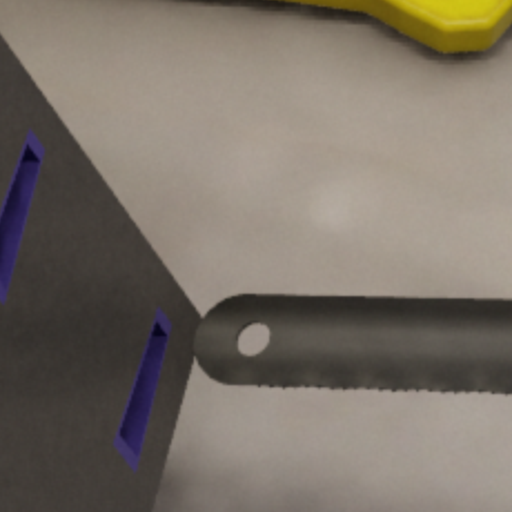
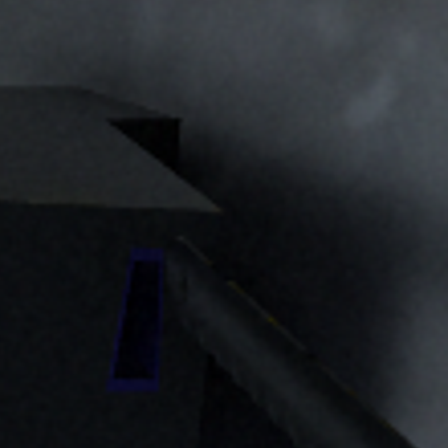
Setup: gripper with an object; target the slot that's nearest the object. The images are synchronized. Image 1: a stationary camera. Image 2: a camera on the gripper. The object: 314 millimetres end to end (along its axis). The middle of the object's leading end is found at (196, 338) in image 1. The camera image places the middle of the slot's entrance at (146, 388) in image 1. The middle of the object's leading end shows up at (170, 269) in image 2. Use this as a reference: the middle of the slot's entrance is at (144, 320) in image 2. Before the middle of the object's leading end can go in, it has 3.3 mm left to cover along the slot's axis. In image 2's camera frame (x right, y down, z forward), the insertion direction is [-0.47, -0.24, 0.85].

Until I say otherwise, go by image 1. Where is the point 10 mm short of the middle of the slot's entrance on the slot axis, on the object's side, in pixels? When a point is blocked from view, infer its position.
(232, 390)
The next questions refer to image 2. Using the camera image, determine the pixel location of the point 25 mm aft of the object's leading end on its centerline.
(234, 331)
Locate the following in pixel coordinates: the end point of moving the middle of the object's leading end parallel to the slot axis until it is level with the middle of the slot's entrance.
(162, 262)
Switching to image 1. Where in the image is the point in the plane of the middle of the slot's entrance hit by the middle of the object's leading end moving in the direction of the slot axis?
(168, 337)
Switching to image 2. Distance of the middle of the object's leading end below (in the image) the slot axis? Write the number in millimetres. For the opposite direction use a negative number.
-6.8
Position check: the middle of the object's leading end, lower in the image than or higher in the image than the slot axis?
higher
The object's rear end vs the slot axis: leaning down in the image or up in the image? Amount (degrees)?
1° down
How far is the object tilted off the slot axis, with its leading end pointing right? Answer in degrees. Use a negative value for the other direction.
0
